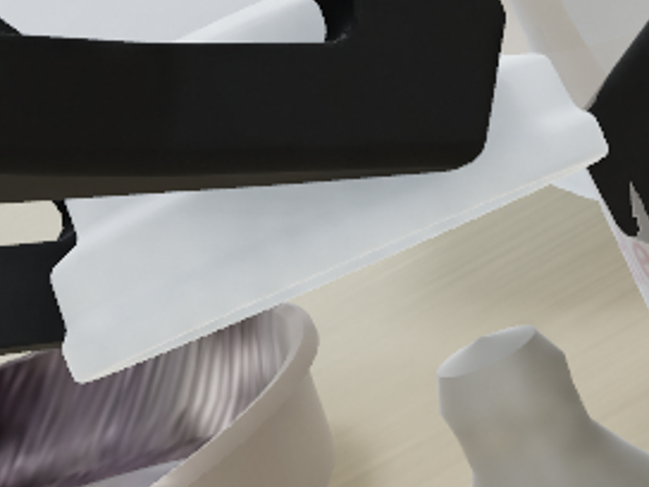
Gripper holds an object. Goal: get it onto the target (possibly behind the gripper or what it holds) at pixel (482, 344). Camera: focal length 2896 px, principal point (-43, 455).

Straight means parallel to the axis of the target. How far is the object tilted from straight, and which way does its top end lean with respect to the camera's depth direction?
13 degrees, top end away from the camera
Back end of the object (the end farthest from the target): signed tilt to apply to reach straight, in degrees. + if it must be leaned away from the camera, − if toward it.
-13°
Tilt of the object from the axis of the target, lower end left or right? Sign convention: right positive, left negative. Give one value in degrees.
-2
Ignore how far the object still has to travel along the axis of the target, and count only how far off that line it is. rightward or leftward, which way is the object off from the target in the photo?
leftward
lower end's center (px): (341, 272)
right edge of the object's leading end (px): (611, 155)
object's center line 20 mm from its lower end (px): (252, 68)
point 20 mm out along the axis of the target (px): (387, 146)
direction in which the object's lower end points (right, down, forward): [0.40, 0.92, -0.01]
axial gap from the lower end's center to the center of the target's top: 11.3 mm
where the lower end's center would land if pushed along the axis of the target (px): (394, 382)
